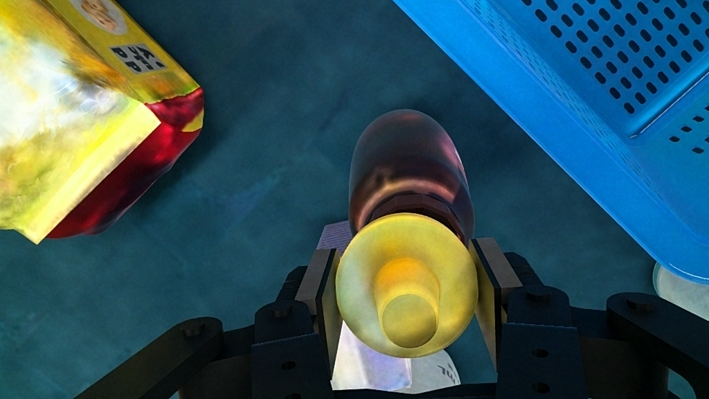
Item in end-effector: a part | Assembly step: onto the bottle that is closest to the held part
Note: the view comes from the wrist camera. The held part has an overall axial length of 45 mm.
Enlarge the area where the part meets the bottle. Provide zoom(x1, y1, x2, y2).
zoom(210, 49, 560, 399)
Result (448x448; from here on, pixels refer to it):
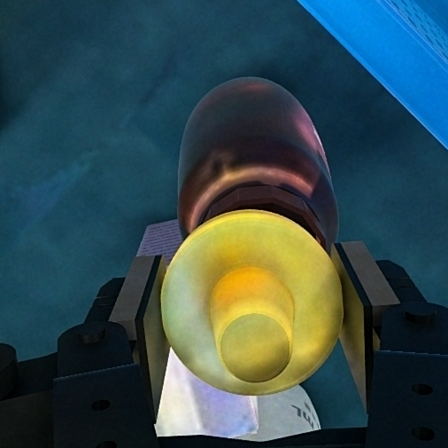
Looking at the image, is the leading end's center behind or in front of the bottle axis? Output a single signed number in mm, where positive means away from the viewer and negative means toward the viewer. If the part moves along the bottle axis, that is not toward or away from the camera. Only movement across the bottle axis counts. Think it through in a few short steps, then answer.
Leading end at [249, 293], bottle at [261, 259]
Gap along the axis ≈ 14.8 mm
Pushed straight on, it lands at [248, 267]
Its miss has a component of 7.0 px away from the viewer
Scale that way ≈ 3.55 px/mm
Offset = 7.0 / 3.55 = 2.0 mm
Answer: 2.0
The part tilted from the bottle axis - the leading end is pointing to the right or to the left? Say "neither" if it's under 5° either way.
neither
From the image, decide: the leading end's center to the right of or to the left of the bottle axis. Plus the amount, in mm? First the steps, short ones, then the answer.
Leading end at [249, 293], bottle at [261, 259]
Gap along the axis ≈ 14.8 mm
Pushed straight on, it lands at [248, 267]
Its miss has a component of 13.2 px to the left
Scale that way ≈ 3.86 px/mm
Offset = 13.2 / 3.86 = 3.4 mm
Answer: 3.4 mm left
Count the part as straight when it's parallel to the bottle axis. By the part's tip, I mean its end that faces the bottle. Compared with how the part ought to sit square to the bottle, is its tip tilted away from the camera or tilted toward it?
Away from the camera
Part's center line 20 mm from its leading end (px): [251, 313]
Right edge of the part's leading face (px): [334, 288]
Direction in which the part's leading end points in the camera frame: [0.08, -0.06, 1.00]
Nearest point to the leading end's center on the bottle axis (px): [263, 284]
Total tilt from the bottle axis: 14°
